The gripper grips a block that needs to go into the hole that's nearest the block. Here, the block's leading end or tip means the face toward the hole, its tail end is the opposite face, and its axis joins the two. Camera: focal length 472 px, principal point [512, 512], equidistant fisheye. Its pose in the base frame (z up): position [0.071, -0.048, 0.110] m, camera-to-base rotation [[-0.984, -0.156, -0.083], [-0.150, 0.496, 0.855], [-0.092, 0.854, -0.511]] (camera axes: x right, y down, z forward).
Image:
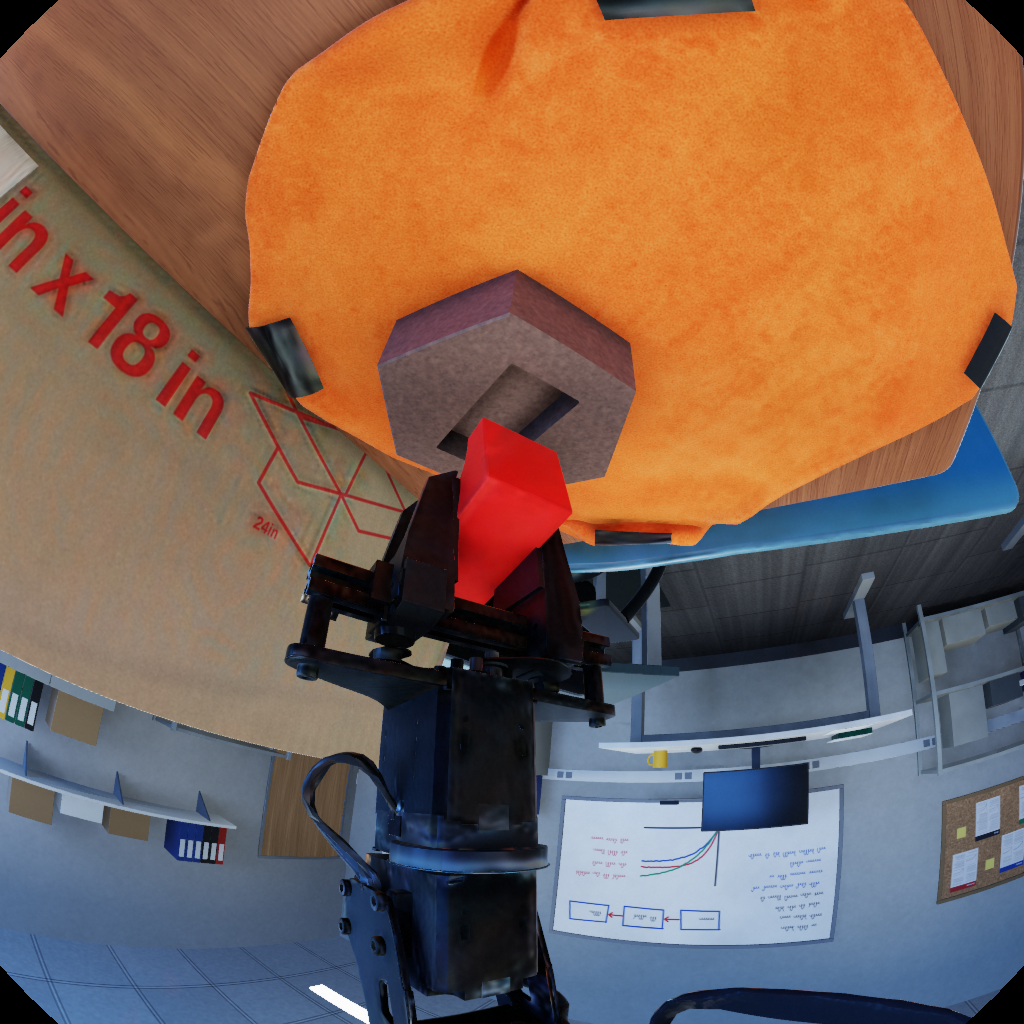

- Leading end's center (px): [476, 493]
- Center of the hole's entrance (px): [502, 425]
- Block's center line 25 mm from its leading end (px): [479, 546]
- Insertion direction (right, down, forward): [0.09, -0.85, 0.51]
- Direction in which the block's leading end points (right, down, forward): [-0.09, -0.70, 0.71]
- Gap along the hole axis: 31.1 mm
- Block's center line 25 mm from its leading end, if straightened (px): [466, 557]
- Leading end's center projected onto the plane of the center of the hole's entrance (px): [487, 427]
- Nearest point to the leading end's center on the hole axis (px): [492, 492]

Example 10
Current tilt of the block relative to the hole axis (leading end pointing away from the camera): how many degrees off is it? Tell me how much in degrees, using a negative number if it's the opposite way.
16

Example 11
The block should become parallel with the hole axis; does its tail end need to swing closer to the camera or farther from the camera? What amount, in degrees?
Farther, 16°

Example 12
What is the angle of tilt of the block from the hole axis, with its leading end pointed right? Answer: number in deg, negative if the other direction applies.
-8

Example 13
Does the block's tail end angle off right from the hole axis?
Yes

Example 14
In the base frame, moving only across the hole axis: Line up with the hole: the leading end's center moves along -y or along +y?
-y

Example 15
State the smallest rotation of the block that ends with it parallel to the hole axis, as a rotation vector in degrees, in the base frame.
[-16, 8, 0]

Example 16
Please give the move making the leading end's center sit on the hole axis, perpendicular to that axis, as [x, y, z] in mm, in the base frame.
[-5.5, -2.2, 0.0]

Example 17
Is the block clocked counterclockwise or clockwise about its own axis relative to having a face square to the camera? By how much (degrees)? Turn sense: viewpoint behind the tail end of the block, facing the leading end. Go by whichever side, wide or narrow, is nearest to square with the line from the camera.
Clockwise, 32°
